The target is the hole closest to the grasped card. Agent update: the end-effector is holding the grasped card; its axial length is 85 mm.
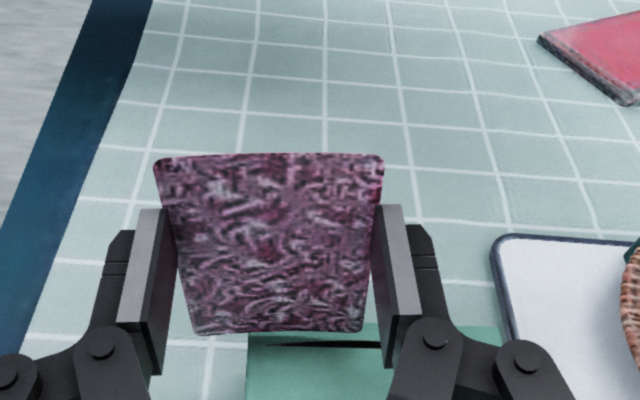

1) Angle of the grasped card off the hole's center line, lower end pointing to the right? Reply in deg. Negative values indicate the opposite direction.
+4
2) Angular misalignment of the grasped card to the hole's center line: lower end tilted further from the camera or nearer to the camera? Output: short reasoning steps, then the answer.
If it were straight, the grasped card would be seen about 34° from end-on
It's seen about 29° from end-on
Its top leans 34 - 29 = 5° nearer to the camera, so its lower end points further from the camera
Final answer: Further
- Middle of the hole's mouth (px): [363, 344]
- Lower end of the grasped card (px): [278, 333]
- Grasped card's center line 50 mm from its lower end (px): [274, 243]
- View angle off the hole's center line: 34°
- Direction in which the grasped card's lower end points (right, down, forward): [-0.02, 0.65, 0.76]
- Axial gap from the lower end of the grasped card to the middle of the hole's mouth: 2.4 mm
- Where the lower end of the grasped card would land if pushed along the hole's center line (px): [278, 337]
